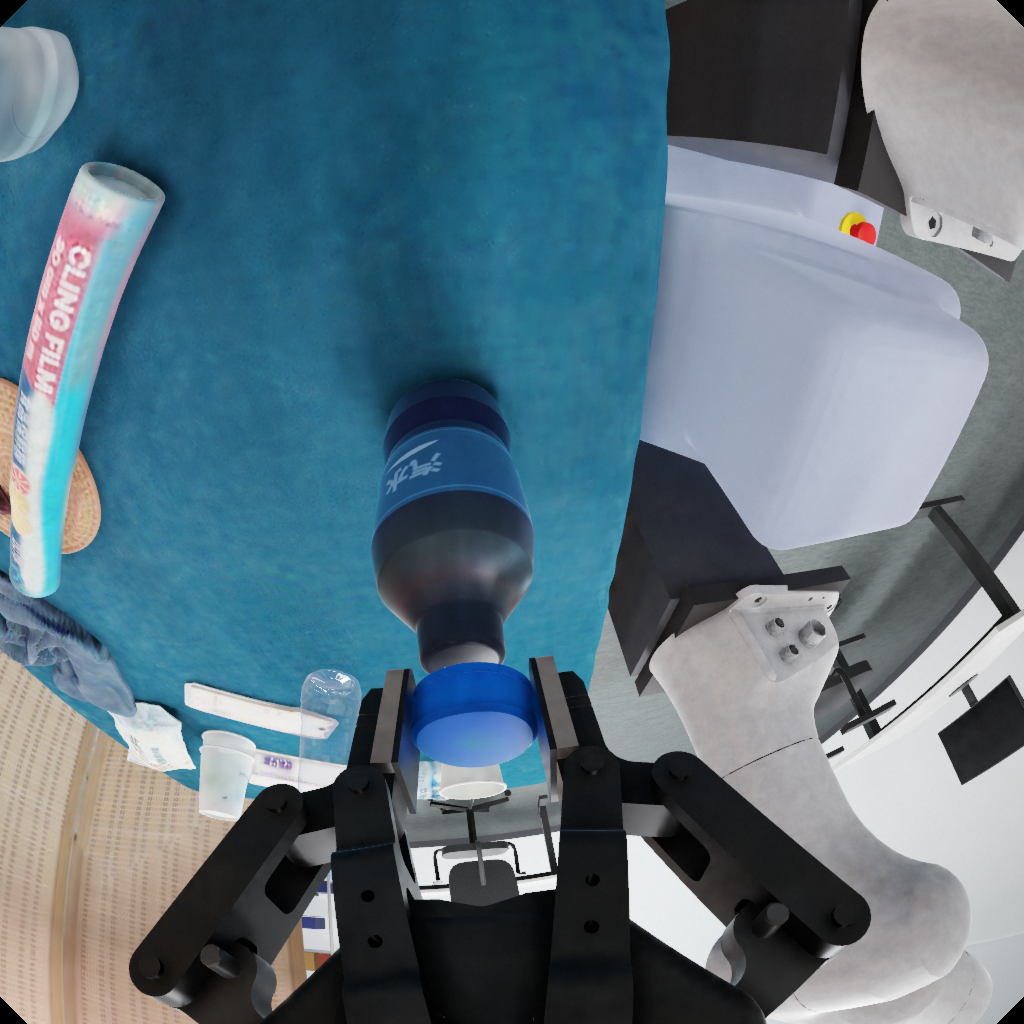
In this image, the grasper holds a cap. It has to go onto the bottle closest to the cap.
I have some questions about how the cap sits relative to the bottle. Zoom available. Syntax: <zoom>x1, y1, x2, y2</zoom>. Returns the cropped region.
<zoom>360, 550, 560, 750</zoom>
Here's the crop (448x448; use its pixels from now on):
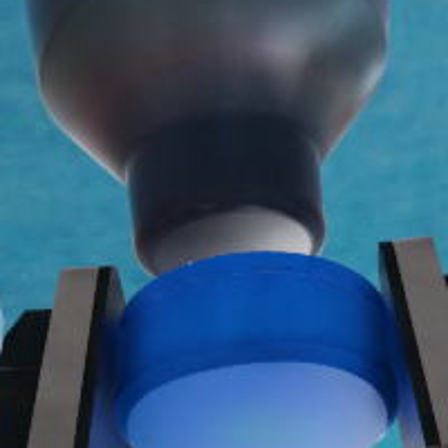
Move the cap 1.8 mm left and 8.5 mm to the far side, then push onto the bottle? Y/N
No. Swing the cap's rear end 2.0° right and 11.1° to the far side, pivoting on its leading end. Then make that move, and guide it straight on.
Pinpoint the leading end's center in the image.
x=253, y=332
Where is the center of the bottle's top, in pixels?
x=231, y=254
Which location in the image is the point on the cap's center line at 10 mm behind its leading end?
x=258, y=396
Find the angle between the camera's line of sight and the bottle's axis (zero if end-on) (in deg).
60.2
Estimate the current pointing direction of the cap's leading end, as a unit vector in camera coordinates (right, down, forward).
[-0.11, -0.52, 0.85]
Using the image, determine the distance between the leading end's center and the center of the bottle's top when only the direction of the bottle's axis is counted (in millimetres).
16.8
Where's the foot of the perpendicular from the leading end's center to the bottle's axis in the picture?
x=242, y=360
